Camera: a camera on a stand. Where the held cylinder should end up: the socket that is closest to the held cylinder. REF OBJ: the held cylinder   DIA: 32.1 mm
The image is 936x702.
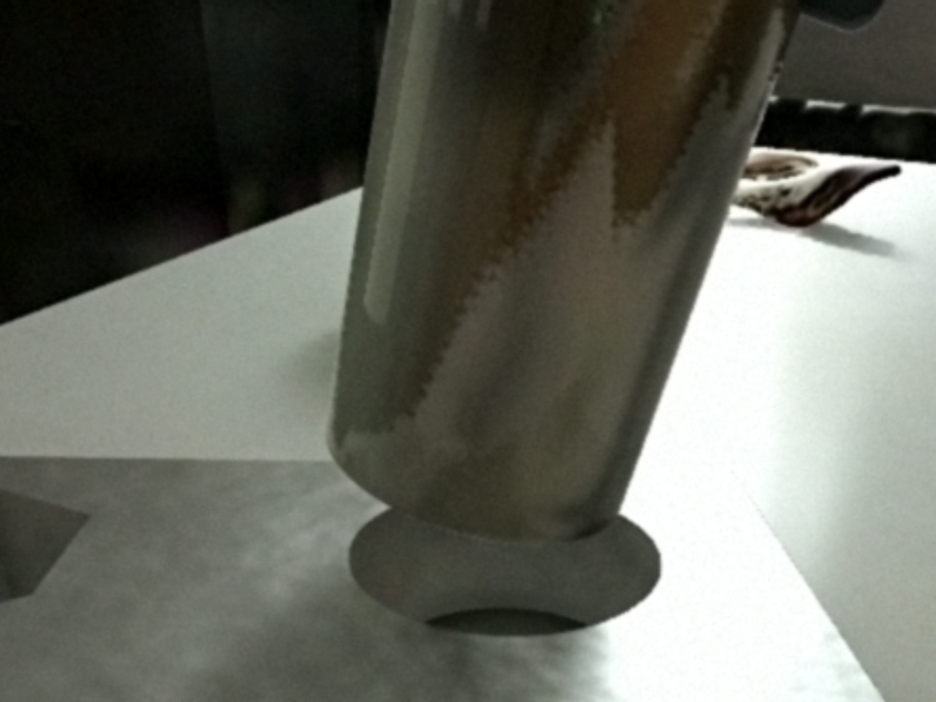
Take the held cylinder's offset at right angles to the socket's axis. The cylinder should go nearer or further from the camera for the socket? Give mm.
Nearer, 5.1 mm.
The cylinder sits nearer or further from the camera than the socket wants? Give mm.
Further, 5.1 mm.
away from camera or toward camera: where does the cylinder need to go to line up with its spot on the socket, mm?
toward camera, 5.1 mm
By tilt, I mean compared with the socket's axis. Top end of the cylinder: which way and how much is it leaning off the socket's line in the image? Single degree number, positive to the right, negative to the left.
13°
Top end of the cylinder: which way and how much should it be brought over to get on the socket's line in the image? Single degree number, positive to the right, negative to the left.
-13°
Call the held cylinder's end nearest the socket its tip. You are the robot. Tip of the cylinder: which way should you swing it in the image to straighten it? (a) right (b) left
a
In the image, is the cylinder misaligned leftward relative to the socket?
Yes
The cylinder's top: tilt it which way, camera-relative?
Away from the camera.
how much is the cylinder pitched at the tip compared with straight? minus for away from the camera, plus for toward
-3°
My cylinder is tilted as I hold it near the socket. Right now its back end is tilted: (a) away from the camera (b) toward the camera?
b
